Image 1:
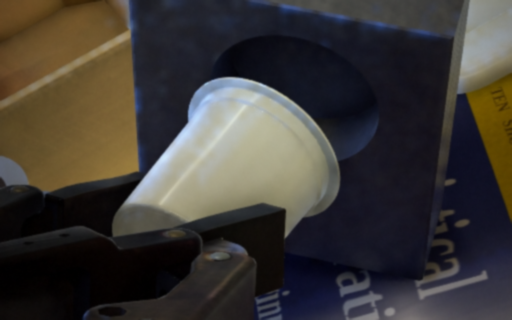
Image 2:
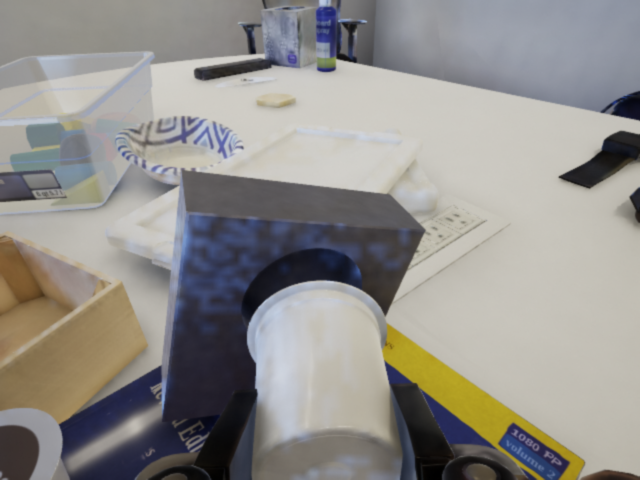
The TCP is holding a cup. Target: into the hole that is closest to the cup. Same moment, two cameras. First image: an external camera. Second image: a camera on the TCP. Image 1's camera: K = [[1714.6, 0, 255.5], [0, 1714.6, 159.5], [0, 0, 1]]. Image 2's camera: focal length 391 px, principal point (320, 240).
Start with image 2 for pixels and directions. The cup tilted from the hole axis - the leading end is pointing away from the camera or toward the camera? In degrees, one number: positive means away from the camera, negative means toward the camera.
9

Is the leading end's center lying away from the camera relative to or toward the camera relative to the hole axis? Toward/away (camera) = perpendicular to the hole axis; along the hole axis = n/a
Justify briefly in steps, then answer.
Image 2: leading end at (317, 337), hole at (304, 300)
Image 1: leading end at (263, 148), hole at (293, 101)
Let g be the gap along the axis, d the offset away from image 2's camera, and s the offset to the right in image 2
s ≈ -0.9 mm
In image 2 it looks 13.2 mm out along the axis: 0.72 g + 0.69 d = 13.2
In image 1 it looks -3.4 mm across the axis (right is positive): 0.69 d + 0.72 s = -3.4
Solving: g = 22.2 mm, d = -4.0 mm
So: toward

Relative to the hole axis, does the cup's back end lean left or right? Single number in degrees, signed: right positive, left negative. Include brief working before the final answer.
Leading end at (317, 337)
30 mm back along its center line: (324, 416)
If it were straight, that would be at (351, 416)
The difference has a component of 24.8 px left
At about 3.62 px/mm, that's 24.8 / 3.62 = 6.9 mm
Its back end leans asin(6.9 / 30) = 13° that way, so its leading end points right
So: -13

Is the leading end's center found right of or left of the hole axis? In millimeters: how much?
left, 0.9 mm
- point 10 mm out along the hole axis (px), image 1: (284, 126)
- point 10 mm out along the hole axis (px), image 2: (312, 318)
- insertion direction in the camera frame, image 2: [-0.32, -0.54, 0.77]
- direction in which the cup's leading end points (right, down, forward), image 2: [-0.06, -0.51, 0.86]
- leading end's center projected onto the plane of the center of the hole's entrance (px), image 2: (299, 295)
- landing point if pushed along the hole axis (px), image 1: (283, 92)
